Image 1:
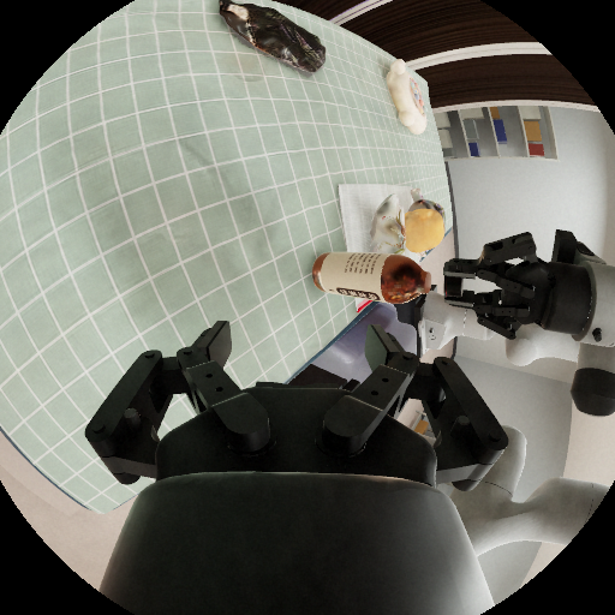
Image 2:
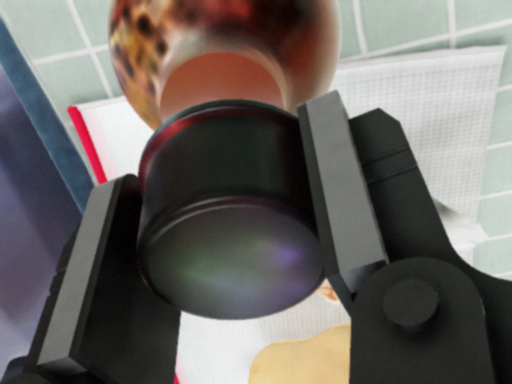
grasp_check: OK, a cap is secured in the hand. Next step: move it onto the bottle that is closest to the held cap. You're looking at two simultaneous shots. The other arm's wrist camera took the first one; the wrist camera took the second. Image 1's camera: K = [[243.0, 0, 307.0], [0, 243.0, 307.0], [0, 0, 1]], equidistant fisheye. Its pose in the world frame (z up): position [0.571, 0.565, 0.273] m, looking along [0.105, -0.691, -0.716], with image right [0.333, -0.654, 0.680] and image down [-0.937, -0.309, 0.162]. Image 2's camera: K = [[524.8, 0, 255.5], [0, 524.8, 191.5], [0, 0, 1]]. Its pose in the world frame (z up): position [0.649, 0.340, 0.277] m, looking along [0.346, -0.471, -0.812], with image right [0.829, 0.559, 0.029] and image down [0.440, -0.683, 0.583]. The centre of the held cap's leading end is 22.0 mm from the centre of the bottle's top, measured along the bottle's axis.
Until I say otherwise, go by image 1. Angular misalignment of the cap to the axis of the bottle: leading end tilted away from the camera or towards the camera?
Towards
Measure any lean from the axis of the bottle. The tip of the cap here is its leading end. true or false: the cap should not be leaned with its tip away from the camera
false
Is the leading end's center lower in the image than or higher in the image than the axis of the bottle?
Higher
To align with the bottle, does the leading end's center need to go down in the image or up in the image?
Down
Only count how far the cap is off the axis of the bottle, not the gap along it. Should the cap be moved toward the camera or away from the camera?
toward the camera
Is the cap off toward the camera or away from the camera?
away from the camera
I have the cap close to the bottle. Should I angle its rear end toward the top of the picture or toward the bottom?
Bottom
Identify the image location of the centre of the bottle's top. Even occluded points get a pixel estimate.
(428, 282)
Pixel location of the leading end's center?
(445, 282)
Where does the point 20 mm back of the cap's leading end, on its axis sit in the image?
(461, 283)
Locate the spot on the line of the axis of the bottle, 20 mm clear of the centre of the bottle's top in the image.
(443, 284)
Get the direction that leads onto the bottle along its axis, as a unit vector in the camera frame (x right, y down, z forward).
[-0.68, -0.16, 0.72]
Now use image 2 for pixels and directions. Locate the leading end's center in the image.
(233, 177)
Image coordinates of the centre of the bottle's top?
(222, 112)
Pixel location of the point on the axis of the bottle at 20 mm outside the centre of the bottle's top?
(219, 163)
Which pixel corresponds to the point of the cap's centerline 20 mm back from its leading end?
(236, 263)
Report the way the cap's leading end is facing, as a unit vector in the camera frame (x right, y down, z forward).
[-0.05, -0.68, 0.73]
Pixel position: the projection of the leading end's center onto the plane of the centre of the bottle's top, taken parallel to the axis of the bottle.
(234, 119)
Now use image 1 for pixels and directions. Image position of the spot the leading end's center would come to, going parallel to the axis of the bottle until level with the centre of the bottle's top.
(428, 280)
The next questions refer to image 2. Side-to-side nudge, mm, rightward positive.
-2.6 mm
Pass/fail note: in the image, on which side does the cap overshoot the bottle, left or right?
Right
